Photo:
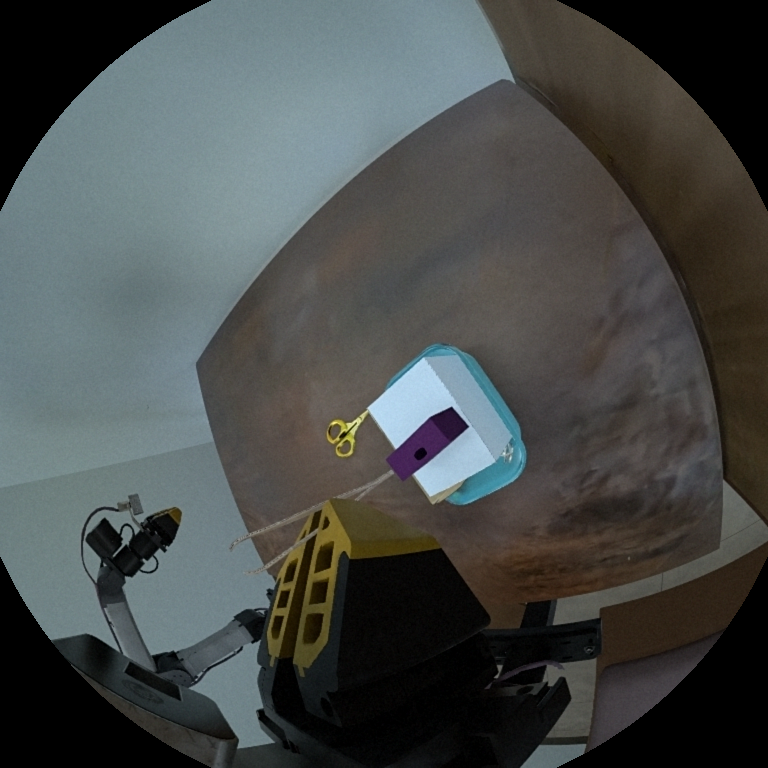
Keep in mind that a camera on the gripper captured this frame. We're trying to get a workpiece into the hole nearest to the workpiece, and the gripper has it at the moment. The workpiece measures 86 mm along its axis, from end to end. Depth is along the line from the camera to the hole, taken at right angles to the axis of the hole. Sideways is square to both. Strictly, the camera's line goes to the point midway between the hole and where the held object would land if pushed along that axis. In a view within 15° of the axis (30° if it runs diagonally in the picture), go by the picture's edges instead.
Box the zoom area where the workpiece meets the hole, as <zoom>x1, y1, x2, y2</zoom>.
<zoom>340, 400, 450, 510</zoom>
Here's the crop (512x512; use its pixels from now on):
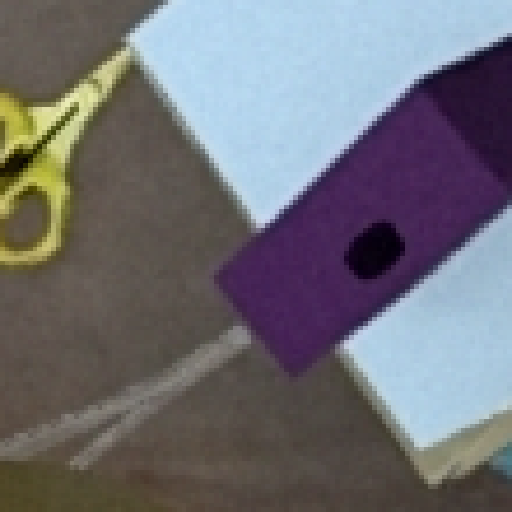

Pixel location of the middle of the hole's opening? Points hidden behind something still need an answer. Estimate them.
[374, 251]

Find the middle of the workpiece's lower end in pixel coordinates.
[240, 338]

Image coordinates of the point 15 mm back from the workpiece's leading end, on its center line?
[156, 392]

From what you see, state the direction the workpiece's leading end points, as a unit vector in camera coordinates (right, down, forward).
[0.57, -0.12, 0.82]

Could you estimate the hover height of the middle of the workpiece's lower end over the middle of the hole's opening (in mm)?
37

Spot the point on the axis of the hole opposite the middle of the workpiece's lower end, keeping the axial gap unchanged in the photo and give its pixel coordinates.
[218, 354]

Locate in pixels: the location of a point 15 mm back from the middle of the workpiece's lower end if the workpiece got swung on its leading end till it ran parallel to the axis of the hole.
[158, 390]

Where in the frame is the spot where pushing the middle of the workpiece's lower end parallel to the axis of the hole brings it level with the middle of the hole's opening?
[394, 236]

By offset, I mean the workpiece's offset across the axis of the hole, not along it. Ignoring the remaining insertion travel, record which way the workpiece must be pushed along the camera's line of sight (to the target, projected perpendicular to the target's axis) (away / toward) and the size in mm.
Away, 4 mm

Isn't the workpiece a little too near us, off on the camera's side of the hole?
Yes

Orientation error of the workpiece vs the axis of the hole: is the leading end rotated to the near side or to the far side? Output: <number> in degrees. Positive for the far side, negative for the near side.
-1
